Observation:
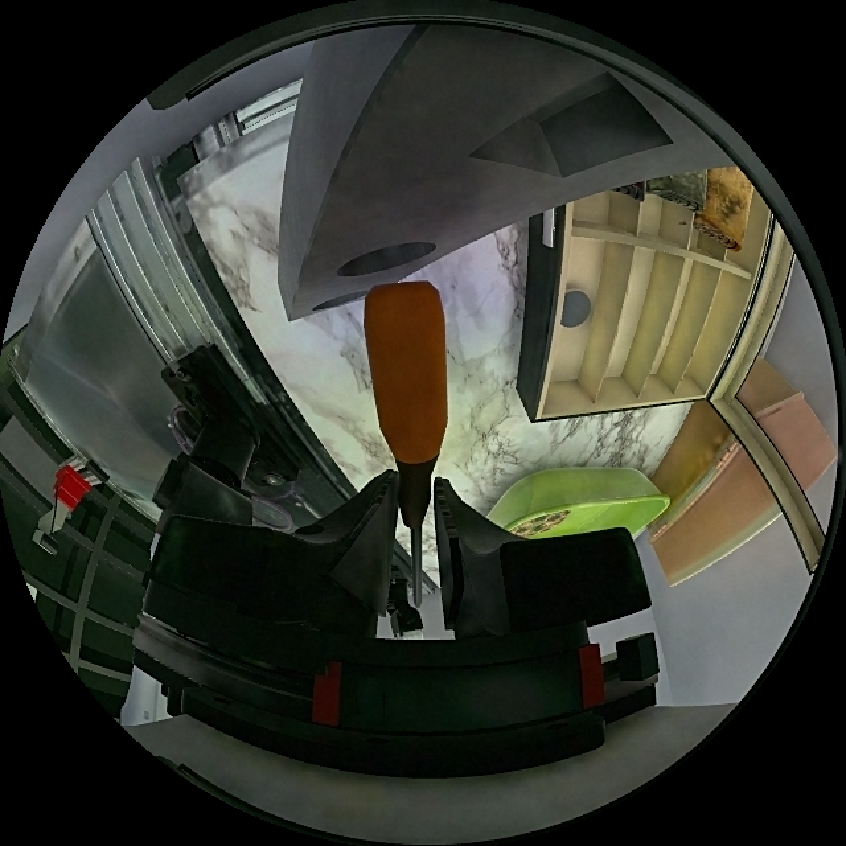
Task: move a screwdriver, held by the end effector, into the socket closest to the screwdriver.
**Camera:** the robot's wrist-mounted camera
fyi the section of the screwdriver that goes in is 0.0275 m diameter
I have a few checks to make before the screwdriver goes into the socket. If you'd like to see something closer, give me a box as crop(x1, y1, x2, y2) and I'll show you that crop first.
crop(290, 190, 700, 600)
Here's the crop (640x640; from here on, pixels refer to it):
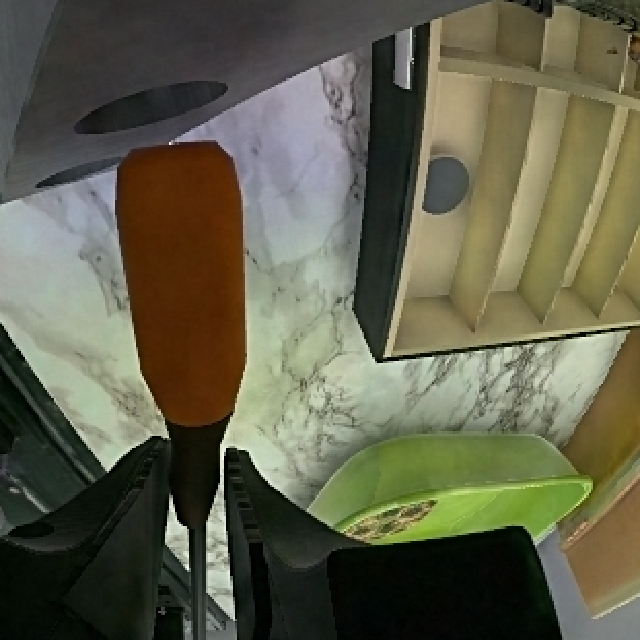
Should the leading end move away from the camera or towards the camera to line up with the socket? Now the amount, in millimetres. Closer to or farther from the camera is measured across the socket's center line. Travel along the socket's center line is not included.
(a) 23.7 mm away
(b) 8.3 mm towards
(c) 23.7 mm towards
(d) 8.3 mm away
b
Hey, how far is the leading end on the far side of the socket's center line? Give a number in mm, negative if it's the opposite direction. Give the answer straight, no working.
8.3
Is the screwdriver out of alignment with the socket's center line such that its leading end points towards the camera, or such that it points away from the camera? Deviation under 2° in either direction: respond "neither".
towards
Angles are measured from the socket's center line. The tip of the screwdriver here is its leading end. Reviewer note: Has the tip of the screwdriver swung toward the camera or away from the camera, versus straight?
The tip has swung 8° toward the camera.
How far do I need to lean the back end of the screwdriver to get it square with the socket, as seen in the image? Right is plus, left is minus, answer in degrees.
12°
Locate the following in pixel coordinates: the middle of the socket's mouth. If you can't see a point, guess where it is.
x=150, y=108
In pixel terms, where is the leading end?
x=174, y=142
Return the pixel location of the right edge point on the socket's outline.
x=228, y=89
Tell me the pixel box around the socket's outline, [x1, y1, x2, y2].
[72, 80, 227, 134]
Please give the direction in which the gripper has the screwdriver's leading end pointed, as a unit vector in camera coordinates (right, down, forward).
[-0.04, -0.89, -0.46]
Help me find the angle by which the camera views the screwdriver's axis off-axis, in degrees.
90°
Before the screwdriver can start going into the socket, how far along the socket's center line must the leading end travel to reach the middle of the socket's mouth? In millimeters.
6.8 mm
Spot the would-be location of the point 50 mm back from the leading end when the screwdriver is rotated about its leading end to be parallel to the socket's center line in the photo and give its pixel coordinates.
x=232, y=356
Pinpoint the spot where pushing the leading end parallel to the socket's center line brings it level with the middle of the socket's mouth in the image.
x=166, y=113
